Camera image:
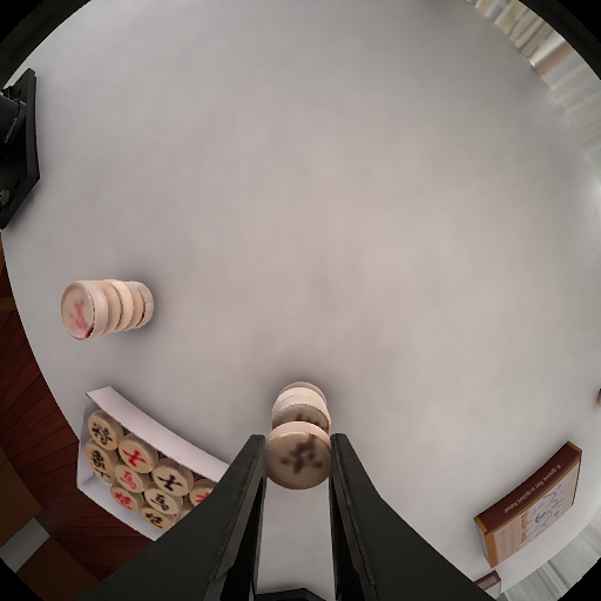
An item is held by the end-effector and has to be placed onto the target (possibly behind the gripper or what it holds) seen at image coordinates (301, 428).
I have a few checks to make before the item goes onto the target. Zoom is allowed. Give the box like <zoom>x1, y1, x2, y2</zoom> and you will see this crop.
<zoom>240, 360, 360, 480</zoom>
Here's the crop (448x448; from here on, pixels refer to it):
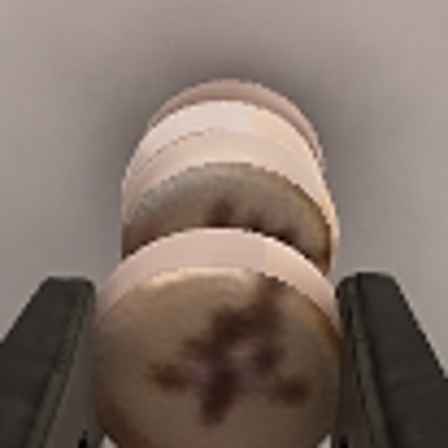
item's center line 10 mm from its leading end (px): x=215, y=385
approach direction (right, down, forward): [0.02, -0.08, 1.00]
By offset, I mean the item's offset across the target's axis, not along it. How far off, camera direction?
1.5 mm too close to the camera.
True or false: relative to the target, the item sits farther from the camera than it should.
False
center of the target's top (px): x=228, y=256
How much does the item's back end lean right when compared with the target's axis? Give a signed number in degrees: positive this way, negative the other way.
0
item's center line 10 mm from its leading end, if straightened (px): x=214, y=396
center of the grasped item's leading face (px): x=217, y=337
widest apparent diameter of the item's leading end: 254 px
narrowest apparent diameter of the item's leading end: 215 px
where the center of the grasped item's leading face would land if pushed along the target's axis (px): x=222, y=245
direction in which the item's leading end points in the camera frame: [0.01, 0.06, 1.00]
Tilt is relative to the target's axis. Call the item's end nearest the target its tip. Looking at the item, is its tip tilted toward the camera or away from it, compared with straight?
away
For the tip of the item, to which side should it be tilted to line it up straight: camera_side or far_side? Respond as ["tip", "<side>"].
["tip", "camera_side"]
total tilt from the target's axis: 8°
